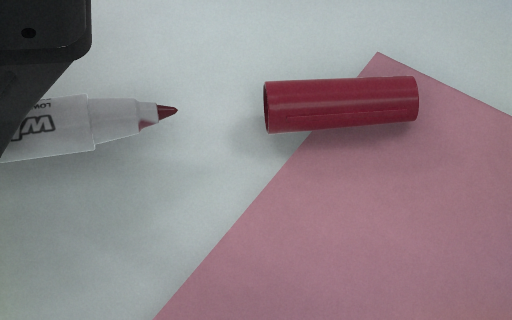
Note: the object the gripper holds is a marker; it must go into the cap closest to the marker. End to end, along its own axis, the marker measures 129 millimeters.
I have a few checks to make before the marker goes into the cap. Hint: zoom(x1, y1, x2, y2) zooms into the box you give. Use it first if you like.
zoom(70, 0, 320, 250)
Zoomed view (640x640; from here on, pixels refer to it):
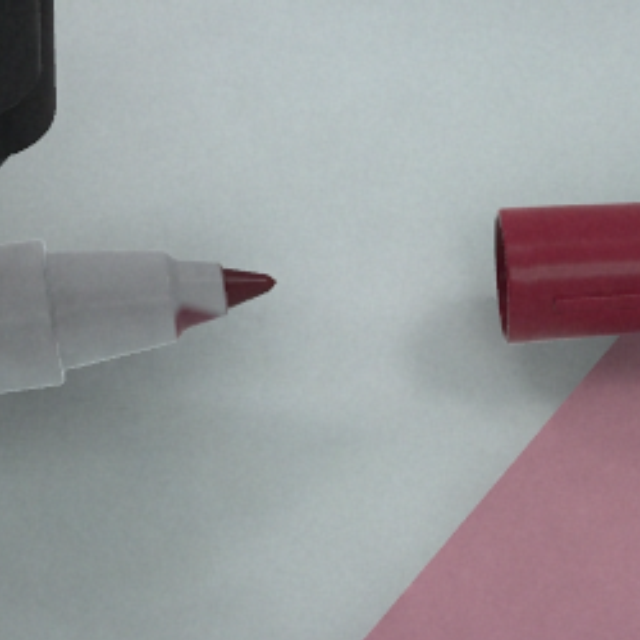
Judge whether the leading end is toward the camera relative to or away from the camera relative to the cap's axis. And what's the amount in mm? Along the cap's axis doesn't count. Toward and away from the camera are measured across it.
Can't tell exactly from this view: somewhere between 14 mm toward and 1 mm away. I'd look again from closer, or from another side.
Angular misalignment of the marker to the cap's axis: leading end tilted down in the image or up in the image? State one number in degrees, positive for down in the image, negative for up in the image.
-4
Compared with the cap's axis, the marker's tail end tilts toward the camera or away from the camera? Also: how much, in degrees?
5° toward
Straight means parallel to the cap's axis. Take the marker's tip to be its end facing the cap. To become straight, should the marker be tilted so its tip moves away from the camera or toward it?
It should be tilted so its tip moves toward the camera.
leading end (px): [277, 281]
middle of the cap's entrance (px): [501, 276]
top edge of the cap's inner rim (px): [497, 216]
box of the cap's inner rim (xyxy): [495, 216, 507, 335]
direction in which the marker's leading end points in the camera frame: [0.98, -0.14, 0.14]
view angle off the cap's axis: 85°
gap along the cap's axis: 25 mm
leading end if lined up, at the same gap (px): [278, 290]
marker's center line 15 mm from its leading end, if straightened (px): [143, 290]
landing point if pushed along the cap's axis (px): [502, 267]
